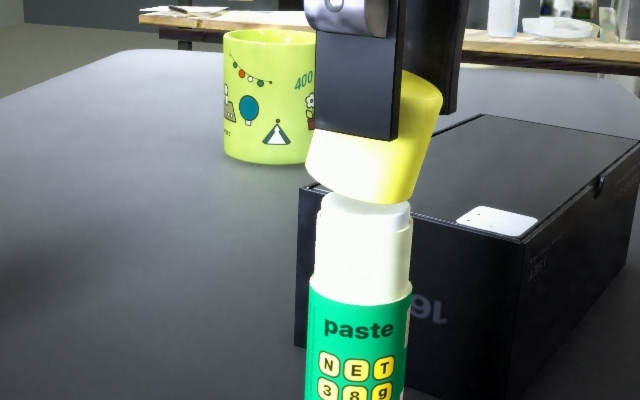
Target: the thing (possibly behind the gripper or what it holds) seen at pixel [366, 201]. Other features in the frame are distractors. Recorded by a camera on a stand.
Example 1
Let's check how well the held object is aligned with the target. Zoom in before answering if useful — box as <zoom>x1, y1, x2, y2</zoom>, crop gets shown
<zoom>250, 90, 420, 260</zoom>
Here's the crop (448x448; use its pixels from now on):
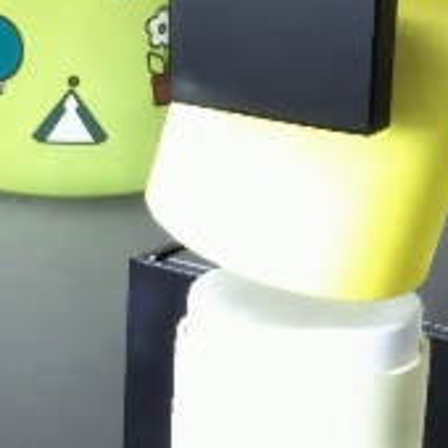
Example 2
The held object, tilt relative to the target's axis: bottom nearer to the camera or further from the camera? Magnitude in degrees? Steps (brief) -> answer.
If it were straight, the held object would be seen about 73° from end-on
It's seen about 68° from end-on
Its back end leans 73 - 68 = 5° nearer to the camera, so its bottom points further from the camera
Answer: 5 deg further
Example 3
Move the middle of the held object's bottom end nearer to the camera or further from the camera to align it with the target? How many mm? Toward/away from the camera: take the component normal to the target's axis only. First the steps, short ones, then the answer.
Bottom at (287,230), target at (306,292)
Gap along the axis ≈ 6.3 mm
Pushed straight on, it lands at (283,287)
Its miss has a component of 3.9 px further from the camera
Scale that way ≈ 3.0 px/mm
Offset = 3.9 / 3.0 = 1.3 mm
Answer: 1.3 mm nearer
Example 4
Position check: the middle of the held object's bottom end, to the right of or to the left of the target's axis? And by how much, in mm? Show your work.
Bottom at (287,230), target at (306,292)
Gap along the axis ≈ 6.3 mm
Pushed straight on, it lands at (283,287)
Its miss has a component of 22.8 px to the left
Scale that way ≈ 9.45 px/mm
Offset = 22.8 / 9.45 = 2.4 mm
Answer: 2.4 mm left
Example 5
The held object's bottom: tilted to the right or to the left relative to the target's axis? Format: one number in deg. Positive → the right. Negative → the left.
-13
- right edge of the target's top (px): (425,300)
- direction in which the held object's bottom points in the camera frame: [-0.25, 0.87, 0.41]
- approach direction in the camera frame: [-0.04, 0.95, 0.32]
